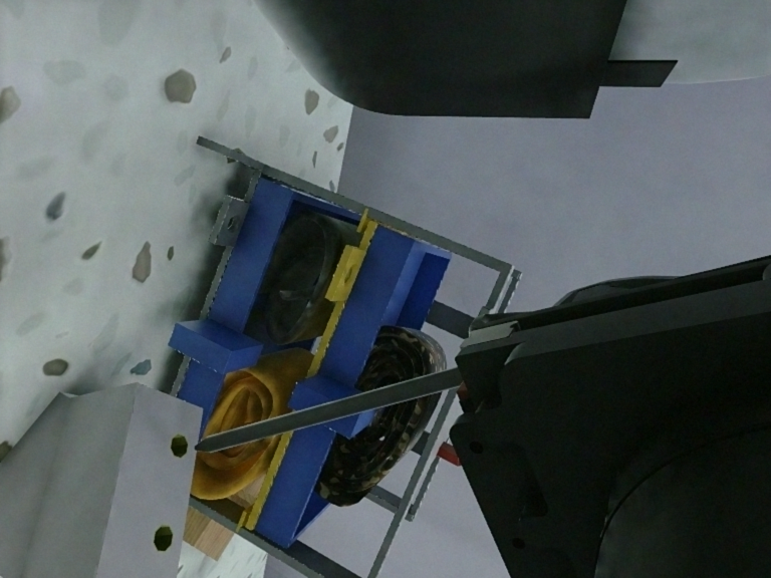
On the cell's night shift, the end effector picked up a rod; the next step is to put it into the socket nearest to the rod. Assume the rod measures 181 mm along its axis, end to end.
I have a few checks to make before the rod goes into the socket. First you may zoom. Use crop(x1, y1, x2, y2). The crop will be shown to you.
crop(140, 390, 280, 530)
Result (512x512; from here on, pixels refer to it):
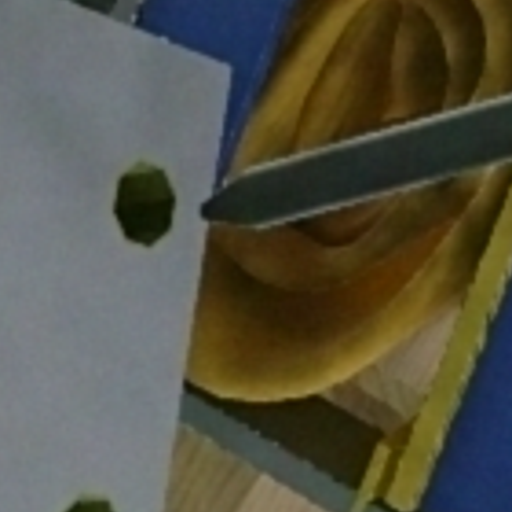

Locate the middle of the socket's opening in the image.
x=145, y=204

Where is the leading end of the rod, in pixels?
x=204, y=212

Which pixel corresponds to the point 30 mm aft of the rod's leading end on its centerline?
x=416, y=153

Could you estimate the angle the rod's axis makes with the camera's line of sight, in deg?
46 deg

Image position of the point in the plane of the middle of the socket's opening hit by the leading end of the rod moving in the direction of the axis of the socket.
x=124, y=225

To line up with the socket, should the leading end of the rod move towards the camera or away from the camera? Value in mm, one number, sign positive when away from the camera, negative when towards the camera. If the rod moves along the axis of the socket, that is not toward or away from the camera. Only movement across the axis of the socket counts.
3.3

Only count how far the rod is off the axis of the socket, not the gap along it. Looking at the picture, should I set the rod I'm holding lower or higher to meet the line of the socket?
higher

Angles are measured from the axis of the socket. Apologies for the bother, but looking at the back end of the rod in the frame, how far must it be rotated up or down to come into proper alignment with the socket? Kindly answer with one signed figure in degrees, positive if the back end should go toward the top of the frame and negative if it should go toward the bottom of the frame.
-4°

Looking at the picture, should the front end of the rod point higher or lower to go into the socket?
higher

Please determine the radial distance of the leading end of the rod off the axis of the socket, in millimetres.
3.8 mm
